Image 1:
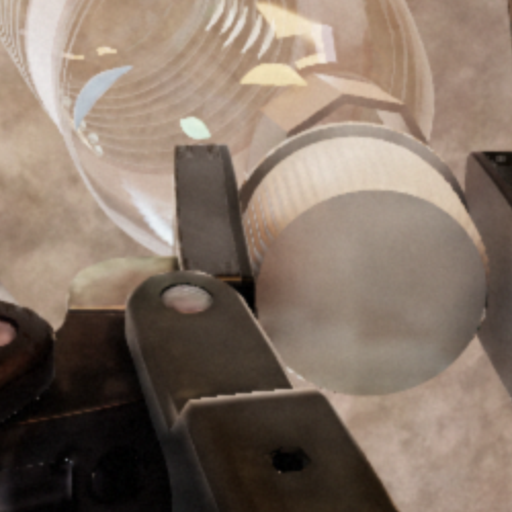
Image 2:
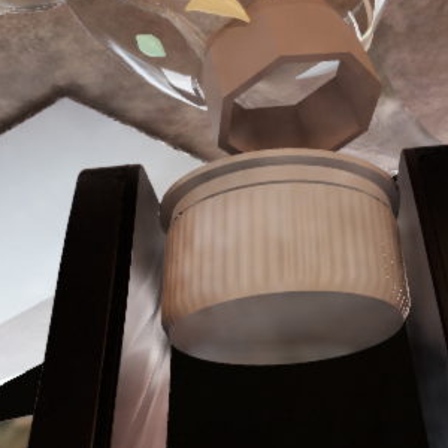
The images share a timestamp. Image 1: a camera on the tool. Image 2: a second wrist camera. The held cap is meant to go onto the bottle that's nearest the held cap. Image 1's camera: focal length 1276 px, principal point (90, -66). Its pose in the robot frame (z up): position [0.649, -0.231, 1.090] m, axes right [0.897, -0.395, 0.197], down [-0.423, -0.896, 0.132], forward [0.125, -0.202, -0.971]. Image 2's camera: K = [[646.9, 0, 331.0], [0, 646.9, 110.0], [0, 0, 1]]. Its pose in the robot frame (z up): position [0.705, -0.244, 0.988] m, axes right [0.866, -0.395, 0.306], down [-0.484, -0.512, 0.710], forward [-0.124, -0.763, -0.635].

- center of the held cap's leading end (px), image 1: (347, 232)
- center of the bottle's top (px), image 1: (355, 178)
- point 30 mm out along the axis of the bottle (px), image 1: (459, 260)
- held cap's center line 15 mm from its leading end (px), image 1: (369, 292)
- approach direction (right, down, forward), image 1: [-0.20, -0.13, 0.97]
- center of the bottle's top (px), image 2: (301, 115)
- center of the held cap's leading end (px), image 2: (282, 210)
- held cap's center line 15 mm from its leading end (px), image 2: (288, 327)
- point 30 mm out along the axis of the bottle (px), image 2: (376, 311)
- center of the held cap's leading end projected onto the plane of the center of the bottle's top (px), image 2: (259, 139)
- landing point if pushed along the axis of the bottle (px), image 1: (312, 200)
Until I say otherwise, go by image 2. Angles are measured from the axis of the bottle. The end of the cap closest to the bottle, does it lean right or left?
It leans right.
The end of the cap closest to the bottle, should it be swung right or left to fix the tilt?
It should be swung left.
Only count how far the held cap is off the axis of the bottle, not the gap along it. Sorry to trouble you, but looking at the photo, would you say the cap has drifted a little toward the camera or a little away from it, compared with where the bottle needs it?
away
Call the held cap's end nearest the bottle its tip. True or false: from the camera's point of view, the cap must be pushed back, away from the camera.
False
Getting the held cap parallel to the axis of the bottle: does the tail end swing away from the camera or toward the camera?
toward
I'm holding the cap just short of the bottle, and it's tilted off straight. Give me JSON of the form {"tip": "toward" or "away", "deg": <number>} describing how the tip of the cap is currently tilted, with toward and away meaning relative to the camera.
{"tip": "toward", "deg": 4}
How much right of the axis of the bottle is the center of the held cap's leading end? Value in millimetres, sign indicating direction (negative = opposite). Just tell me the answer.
-7
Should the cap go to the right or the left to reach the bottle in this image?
The right
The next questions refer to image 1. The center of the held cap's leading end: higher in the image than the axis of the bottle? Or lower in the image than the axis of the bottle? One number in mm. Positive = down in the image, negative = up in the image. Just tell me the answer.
3
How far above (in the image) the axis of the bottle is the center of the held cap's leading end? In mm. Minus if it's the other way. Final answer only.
-3
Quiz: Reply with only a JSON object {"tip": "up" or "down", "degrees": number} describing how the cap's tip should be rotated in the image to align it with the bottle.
{"tip": "down", "degrees": 6}
